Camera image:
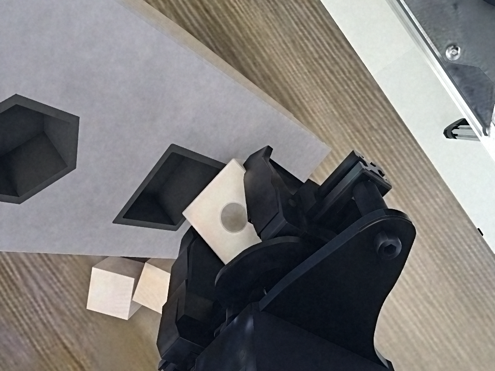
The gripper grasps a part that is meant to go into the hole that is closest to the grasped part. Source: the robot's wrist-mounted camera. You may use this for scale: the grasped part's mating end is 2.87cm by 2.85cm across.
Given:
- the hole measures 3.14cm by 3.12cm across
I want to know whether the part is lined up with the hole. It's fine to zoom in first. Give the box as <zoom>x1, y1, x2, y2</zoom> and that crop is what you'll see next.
<zoom>30, 30, 310, 310</zoom>
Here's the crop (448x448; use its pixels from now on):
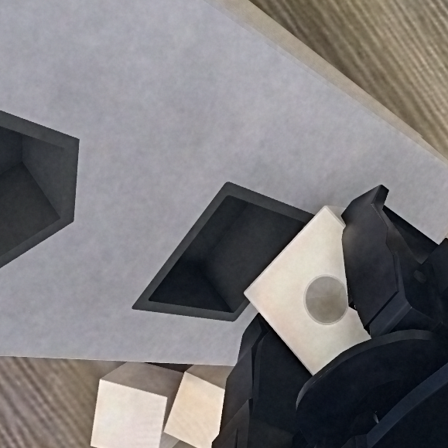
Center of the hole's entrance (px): (231, 259)
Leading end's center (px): (310, 248)
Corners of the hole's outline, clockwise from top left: (227, 194), (306, 222), (234, 313), (147, 300)
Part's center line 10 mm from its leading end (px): (337, 279)
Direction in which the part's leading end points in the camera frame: [-0.64, -0.71, 0.29]
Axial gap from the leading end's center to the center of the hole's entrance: 11.7 mm
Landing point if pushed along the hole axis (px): (283, 218)

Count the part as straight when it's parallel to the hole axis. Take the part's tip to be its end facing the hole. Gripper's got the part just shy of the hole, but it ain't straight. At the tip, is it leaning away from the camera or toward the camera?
Toward

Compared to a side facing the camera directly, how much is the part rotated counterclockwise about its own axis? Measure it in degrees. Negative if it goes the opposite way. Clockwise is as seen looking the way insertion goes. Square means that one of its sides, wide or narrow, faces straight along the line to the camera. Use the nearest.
20

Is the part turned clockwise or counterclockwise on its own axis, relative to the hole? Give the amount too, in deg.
Counterclockwise, 3 degrees

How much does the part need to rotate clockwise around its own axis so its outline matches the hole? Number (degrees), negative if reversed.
3

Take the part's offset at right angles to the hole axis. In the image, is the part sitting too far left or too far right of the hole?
Right

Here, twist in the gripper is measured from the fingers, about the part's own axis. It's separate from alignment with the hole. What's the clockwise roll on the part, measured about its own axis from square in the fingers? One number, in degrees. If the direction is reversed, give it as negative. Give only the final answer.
8
